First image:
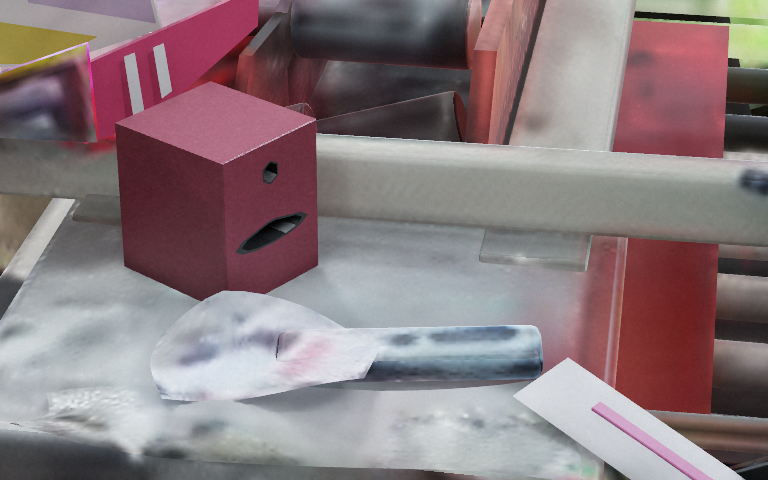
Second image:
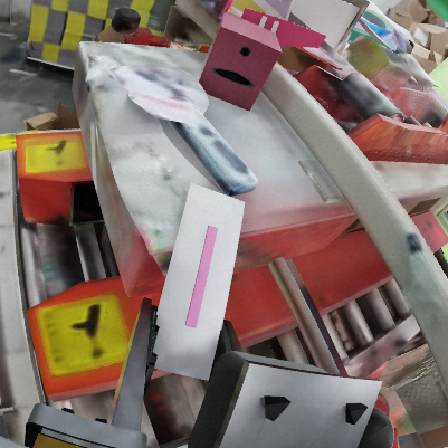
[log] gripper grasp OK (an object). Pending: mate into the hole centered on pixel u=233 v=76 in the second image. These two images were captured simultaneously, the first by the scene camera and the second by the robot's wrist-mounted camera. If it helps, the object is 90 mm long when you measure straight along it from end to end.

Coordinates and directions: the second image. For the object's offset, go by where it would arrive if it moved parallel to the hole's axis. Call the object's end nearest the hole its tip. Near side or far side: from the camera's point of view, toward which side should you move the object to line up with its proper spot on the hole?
Near side

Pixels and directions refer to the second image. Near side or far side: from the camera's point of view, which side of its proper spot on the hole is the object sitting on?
Far side

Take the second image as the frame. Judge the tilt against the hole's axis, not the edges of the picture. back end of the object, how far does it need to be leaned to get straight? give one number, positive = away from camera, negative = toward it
-14°

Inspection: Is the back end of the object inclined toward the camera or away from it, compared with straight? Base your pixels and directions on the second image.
The back end is inclined 14° away from the camera.

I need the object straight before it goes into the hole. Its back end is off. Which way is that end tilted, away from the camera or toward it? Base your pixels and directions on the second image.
Away from the camera.

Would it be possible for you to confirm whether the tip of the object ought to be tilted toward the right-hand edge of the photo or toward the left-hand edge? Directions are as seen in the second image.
It ought to be tilted toward the left-hand edge.

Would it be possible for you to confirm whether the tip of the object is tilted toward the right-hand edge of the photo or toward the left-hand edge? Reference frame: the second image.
It is tilted toward the right-hand edge.

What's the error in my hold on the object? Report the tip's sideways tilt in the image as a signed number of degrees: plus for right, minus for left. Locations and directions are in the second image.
4°

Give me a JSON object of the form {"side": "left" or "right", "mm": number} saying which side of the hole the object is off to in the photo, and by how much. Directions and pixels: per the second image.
{"side": "left", "mm": 2.8}

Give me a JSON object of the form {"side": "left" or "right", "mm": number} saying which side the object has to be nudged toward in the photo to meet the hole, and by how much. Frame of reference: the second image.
{"side": "right", "mm": 2.8}

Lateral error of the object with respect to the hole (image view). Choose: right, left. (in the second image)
Left
